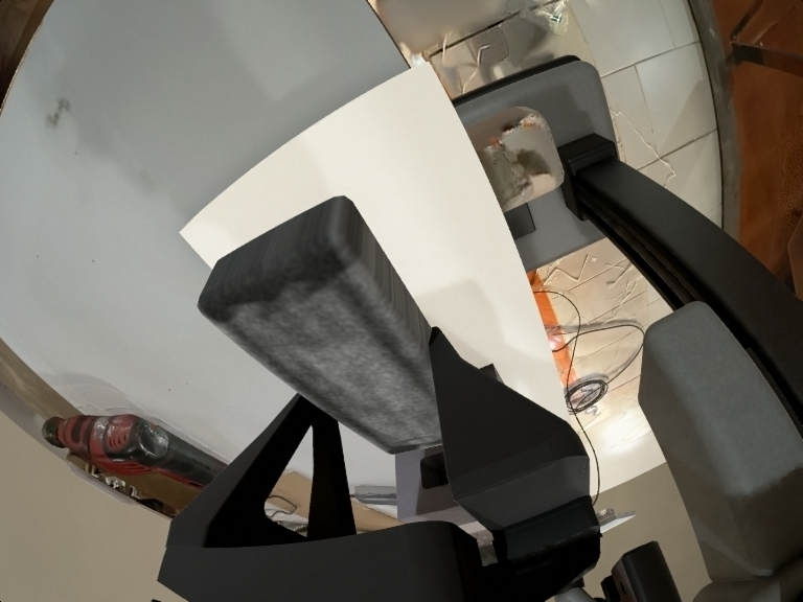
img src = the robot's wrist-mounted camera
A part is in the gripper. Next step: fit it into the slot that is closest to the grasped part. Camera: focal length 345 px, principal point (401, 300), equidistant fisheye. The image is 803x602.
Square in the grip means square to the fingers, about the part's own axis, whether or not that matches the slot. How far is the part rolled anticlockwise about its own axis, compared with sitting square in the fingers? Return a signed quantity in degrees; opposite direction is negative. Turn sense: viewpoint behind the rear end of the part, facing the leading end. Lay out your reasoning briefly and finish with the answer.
Across its leading end, its midline runs from (389, 438) to (478, 417)
Square in the fingers, that would run from (390, 443) to (476, 411)
So it's rolled about 7° clockwise
So: -7

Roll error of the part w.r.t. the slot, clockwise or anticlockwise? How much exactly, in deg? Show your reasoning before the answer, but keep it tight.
Across its leading end, its midline runs from (389, 438) to (478, 417)
Matched to the slot, that would run from (390, 440) to (477, 415)
So it's rolled about 3° clockwise
So: clockwise, 3°

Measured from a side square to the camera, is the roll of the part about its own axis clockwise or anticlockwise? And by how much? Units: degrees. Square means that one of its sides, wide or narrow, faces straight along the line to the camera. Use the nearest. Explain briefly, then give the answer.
Across its leading end, its midline runs from (389, 438) to (478, 417)
Square to the camera, that would run from (398, 461) to (465, 395)
So it's rolled about 36° clockwise
So: clockwise, 36°

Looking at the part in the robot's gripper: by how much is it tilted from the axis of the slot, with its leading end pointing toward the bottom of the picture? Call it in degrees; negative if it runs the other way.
-6

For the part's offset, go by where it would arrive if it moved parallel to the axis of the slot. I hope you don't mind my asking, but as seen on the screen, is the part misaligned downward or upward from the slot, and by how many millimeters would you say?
Upward, 3.9 mm

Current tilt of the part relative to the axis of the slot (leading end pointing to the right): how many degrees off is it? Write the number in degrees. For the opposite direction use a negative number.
-5

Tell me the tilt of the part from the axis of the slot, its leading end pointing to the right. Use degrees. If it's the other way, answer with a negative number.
-5

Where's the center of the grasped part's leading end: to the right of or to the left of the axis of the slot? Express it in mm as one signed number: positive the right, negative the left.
2.6

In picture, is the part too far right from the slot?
Yes
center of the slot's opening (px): (458, 463)
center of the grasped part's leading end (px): (432, 428)
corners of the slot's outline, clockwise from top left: (419, 458), (495, 434), (502, 467), (422, 490)
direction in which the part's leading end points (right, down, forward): [0.41, 0.62, 0.66]
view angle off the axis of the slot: 29°
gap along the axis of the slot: 39.4 mm
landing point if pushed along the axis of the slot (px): (462, 456)
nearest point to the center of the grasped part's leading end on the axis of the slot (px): (428, 437)
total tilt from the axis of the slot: 8°
